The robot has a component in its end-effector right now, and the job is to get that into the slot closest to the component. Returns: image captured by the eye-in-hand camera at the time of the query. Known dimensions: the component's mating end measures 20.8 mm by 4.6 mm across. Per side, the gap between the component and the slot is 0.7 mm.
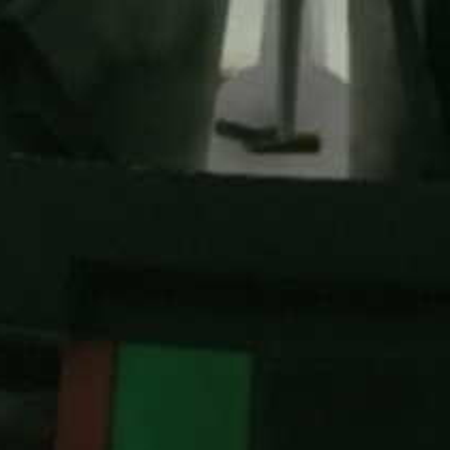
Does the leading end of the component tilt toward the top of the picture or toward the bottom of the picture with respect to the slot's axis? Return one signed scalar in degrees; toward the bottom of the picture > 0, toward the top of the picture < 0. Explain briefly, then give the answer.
Leading end at [256, 141]
50 mm back along its center line: [253, 72]
If it were straight, that would be at [194, 102]
The difference has a component of 30.9 px toward the top of the picture
At about 4.35 px/mm, that's 30.9 / 4.35 = 7.1 mm
Its back end leans asin(7.1 / 50) = 8° that way, so its leading end points toward the bottom of the picture
Final answer: +8

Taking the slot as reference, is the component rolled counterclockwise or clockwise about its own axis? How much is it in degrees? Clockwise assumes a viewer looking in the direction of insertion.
Counterclockwise, 5°

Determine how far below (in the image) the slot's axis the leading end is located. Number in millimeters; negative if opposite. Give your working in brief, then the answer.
Leading end at [256, 141], slot at [281, 143]
Gap along the axis ≈ 15.3 mm
Pushed straight in, it lands at [271, 150]
Its miss has a component of 6.9 px toward the bottom of the picture
Scale that way ≈ 3.44 px/mm
Offset = 6.9 / 3.44 = 2.0 mm
Final answer: +2.0

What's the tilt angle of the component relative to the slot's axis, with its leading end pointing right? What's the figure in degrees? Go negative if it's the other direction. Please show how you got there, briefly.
Leading end at [256, 141]
50 mm back along its center line: [253, 72]
If it were straight, that would be at [194, 102]
The difference has a component of 54.8 px right
At about 4.32 px/mm, that's 54.8 / 4.32 = 12.7 mm
Its back end leans asin(12.7 / 50) = 15° that way, so its leading end points left
Final answer: -15
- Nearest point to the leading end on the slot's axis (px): [266, 134]
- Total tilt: 17°
